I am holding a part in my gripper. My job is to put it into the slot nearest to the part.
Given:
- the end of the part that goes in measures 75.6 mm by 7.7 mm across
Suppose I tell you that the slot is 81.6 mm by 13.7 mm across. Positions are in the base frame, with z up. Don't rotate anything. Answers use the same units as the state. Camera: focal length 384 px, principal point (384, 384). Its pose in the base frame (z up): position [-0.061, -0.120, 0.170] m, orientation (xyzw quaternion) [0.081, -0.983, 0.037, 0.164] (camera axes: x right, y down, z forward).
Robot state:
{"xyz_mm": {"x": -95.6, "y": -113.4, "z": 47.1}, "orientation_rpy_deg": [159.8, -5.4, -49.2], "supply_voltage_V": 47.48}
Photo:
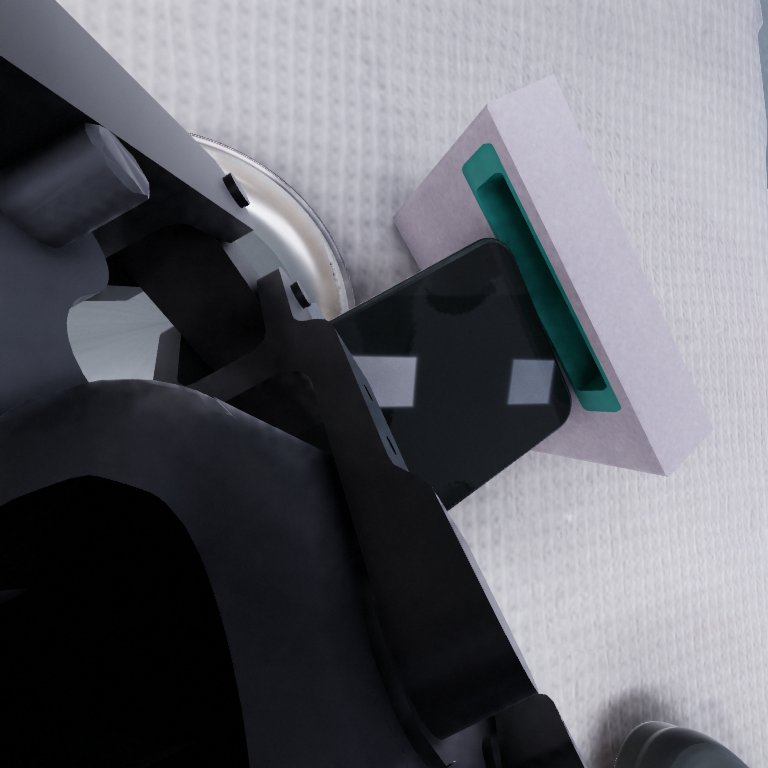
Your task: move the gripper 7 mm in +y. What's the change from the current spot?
{"x": 0.0, "y": 7.0, "z": 0.0}
